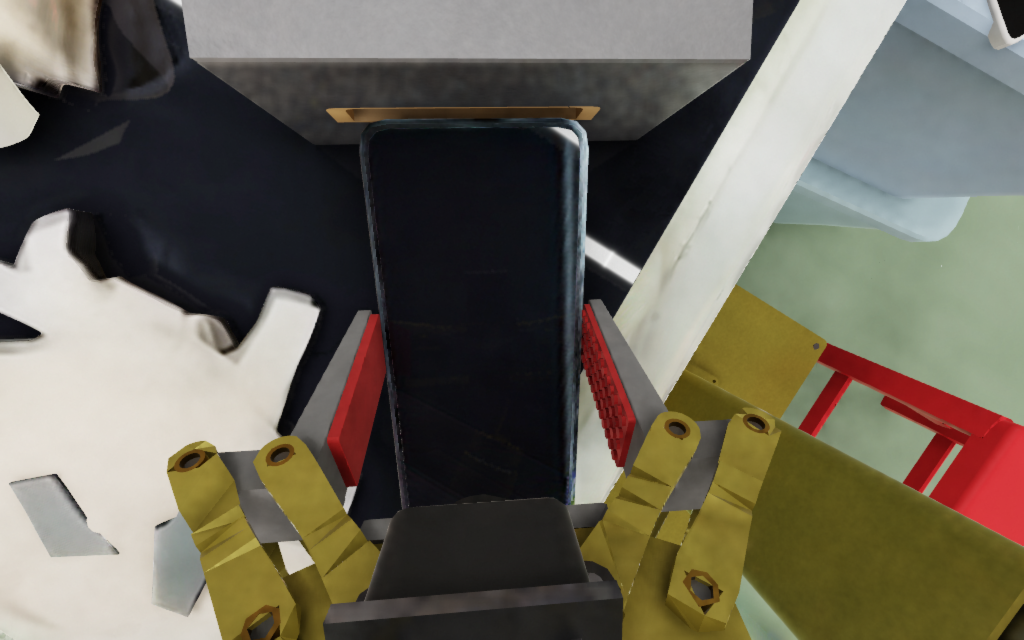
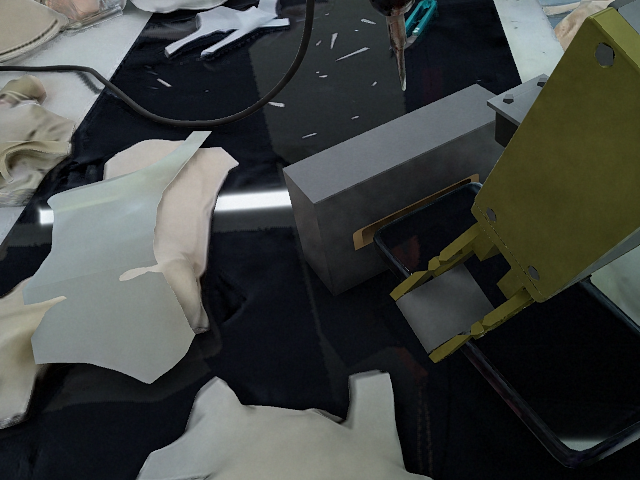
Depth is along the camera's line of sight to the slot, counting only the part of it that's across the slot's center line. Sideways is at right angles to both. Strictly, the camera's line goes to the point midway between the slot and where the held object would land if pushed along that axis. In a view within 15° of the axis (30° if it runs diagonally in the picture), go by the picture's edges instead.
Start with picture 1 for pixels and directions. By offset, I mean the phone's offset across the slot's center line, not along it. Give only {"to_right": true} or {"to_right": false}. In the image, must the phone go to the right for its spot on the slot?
{"to_right": false}
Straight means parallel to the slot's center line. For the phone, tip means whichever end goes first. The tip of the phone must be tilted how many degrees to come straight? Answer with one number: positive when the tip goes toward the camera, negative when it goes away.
-5°
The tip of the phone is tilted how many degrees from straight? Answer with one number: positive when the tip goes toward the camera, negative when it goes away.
+5°
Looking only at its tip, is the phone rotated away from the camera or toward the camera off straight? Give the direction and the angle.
Toward the camera, 5°
